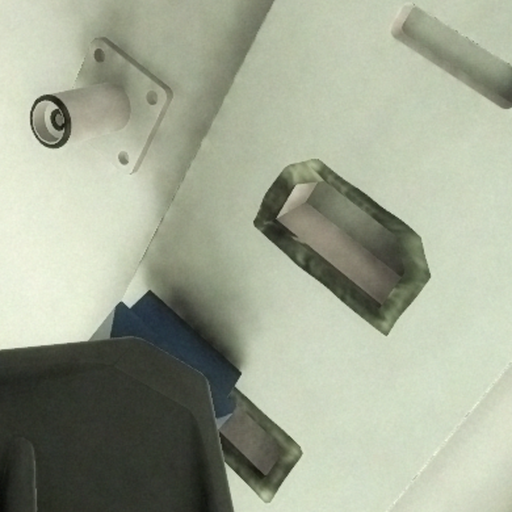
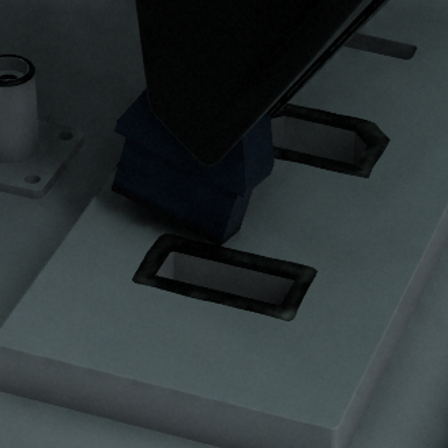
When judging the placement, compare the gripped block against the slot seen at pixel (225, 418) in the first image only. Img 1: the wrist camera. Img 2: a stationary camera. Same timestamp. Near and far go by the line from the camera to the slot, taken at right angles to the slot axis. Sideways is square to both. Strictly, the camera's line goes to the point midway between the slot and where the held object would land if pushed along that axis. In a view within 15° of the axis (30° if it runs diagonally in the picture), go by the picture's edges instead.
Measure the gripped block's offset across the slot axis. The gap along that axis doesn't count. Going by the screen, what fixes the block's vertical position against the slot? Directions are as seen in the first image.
Bring it lower

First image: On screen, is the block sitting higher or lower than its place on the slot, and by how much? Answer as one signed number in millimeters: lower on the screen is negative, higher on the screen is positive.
+12.1 mm

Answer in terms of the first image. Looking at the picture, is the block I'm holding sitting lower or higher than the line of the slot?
higher

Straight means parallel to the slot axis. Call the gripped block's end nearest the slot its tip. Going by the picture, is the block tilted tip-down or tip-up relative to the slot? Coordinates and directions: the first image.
tip-up

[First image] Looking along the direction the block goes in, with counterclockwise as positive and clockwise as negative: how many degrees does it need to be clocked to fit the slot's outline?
7°

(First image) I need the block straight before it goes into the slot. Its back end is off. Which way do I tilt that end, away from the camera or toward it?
Away from the camera.

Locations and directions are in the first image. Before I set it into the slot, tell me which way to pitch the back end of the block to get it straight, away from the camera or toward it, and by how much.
Away from the camera by 12°

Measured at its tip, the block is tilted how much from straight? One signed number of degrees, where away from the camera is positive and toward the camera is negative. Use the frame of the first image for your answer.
+12°
